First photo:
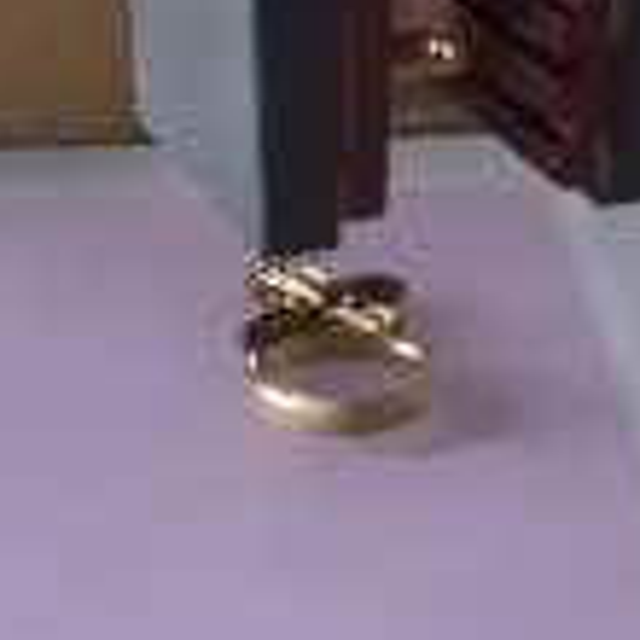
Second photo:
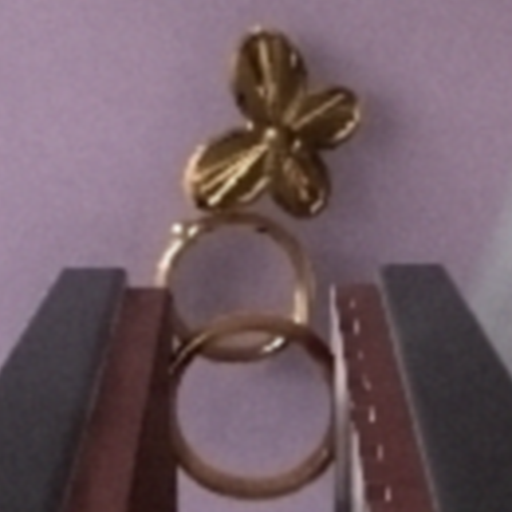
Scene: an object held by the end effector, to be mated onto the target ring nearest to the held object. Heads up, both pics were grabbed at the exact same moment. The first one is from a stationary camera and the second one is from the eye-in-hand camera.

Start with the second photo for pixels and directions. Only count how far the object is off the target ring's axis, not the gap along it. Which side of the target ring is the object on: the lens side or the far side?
the far side
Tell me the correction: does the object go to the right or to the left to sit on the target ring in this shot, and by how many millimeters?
To the left, 2.4 millimeters
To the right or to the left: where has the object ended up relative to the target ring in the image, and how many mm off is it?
To the right, 2.4 mm
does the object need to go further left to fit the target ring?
yes
